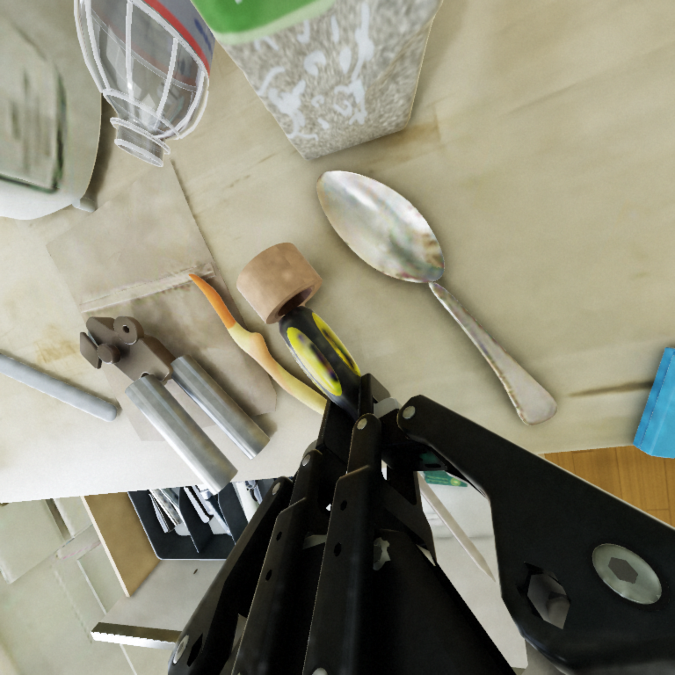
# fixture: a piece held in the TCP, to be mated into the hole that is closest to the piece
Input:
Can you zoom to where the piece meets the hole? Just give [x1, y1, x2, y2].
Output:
[190, 270, 370, 450]
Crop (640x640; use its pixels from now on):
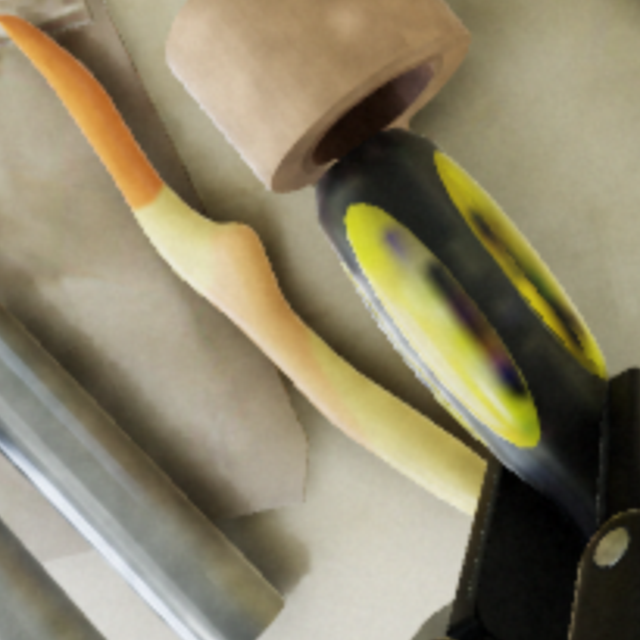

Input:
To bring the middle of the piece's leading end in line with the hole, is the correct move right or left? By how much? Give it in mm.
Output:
right, 6.5 mm

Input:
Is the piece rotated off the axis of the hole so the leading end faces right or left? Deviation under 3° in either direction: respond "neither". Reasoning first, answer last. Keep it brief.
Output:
Leading end at (355, 155)
50 mm back along its center line: (537, 392)
If it were straight, that would be at (543, 386)
The difference has a component of 7.8 px left
At about 6.0 px/mm, that's 7.8 / 6.0 = 1.3 mm
Its tail end leans asin(1.3 / 50) = 1° that way, so its leading end points right
Answer: neither

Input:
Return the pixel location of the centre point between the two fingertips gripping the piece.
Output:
(601, 448)

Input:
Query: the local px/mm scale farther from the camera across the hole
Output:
1.4

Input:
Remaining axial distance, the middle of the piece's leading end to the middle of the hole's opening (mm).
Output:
2.7 mm

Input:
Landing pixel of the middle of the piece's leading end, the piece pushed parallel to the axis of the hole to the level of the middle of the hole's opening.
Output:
(345, 143)

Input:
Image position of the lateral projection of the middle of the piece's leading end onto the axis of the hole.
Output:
(384, 128)
